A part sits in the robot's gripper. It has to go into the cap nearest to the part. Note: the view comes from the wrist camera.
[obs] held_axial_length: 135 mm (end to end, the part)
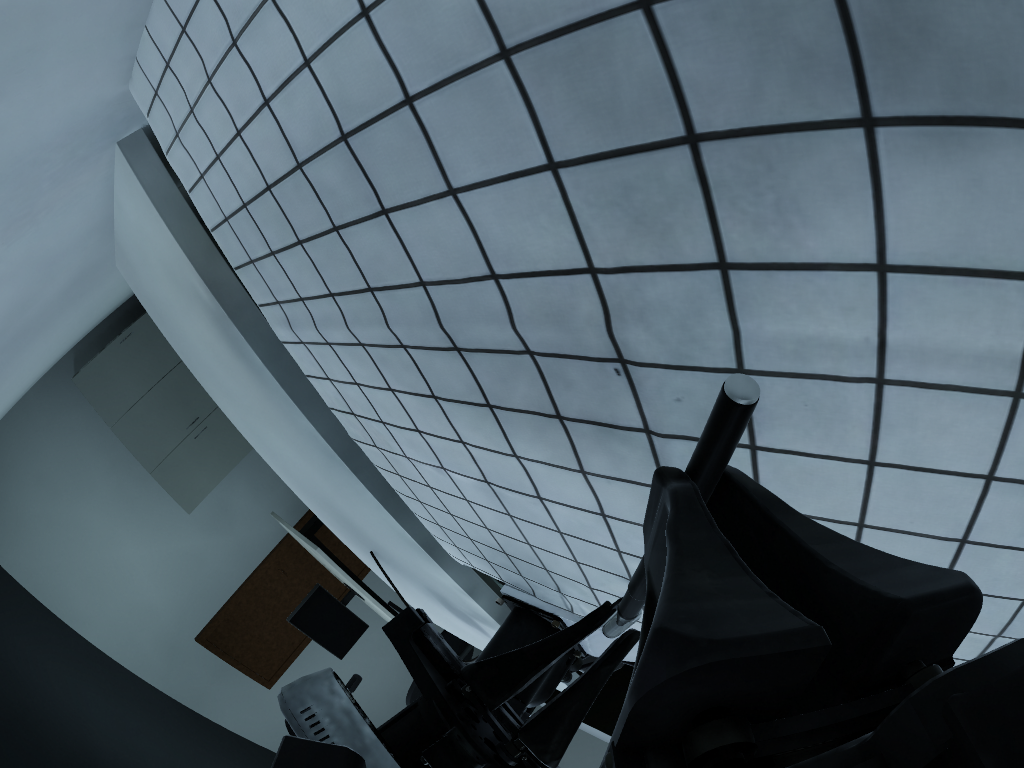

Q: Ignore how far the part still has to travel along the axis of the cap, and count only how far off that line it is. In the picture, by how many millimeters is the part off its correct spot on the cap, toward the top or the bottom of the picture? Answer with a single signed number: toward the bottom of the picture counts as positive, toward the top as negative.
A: +5.3 mm
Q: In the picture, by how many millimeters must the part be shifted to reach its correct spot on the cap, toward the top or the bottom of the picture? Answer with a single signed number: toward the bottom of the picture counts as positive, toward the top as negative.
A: -5.3 mm
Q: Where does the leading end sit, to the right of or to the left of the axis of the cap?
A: left
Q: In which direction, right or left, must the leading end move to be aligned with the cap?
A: right
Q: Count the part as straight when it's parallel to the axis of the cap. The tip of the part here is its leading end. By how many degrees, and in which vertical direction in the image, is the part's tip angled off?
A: 7° down
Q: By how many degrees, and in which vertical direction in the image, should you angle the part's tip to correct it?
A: 7° up
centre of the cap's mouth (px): x=630, y=611
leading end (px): x=620, y=622
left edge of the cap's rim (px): x=620, y=612
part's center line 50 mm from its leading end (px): x=649, y=572
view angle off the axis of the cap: 18°
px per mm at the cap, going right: 2.3
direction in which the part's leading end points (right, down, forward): [-0.01, 0.71, 0.70]
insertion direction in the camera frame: [-0.02, 0.62, 0.79]
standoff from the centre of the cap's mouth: 4.3 mm
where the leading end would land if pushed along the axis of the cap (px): x=618, y=624
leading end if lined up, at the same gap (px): x=633, y=609
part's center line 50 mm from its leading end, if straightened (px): x=653, y=591
